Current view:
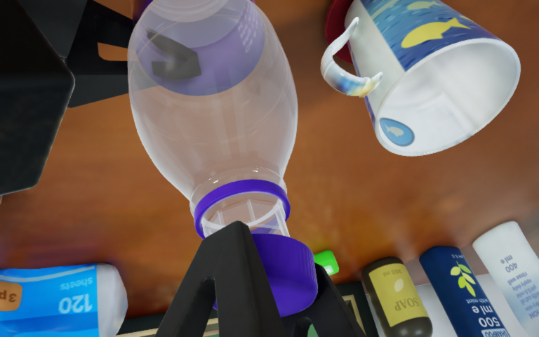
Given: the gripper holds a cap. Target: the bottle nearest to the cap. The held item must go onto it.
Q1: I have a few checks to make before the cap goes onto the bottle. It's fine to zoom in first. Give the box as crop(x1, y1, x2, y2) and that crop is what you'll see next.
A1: crop(160, 150, 340, 330)
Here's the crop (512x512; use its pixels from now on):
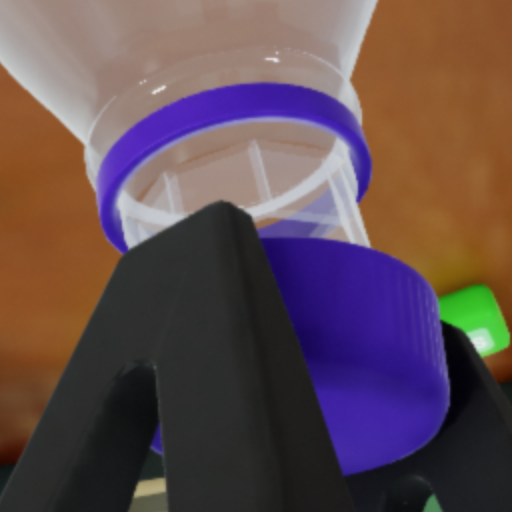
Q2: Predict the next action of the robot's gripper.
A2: Tilt the cap's rear end 12° to the right, pivoting on its leading end. Shift the cap 0.0020 m to the left. Then push it straight on.
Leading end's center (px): (287,314)
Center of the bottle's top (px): (258,279)
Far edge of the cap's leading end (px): (301,380)
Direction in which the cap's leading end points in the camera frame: [-0.02, -0.77, 0.64]
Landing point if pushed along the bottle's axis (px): (277,272)
